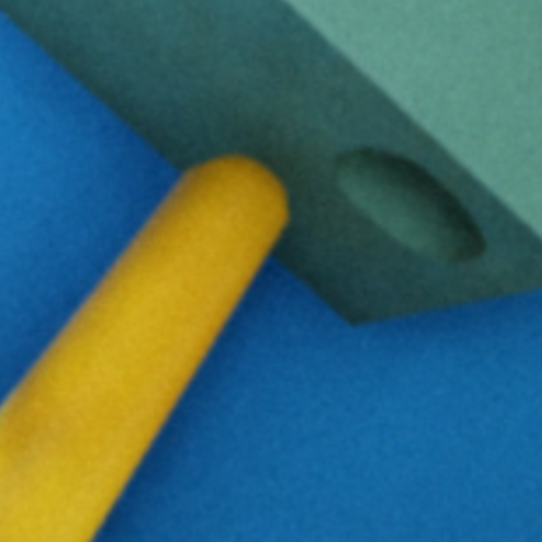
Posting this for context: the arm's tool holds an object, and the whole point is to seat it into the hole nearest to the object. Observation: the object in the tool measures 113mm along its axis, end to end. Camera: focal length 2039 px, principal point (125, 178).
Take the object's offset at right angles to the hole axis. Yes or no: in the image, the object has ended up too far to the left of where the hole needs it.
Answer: Yes
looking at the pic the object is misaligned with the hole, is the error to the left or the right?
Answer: to the left
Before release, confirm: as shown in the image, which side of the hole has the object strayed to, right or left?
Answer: Left
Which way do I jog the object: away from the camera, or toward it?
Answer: toward
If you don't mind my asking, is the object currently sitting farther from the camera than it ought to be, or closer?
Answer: farther
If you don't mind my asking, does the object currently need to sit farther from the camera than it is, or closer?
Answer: closer
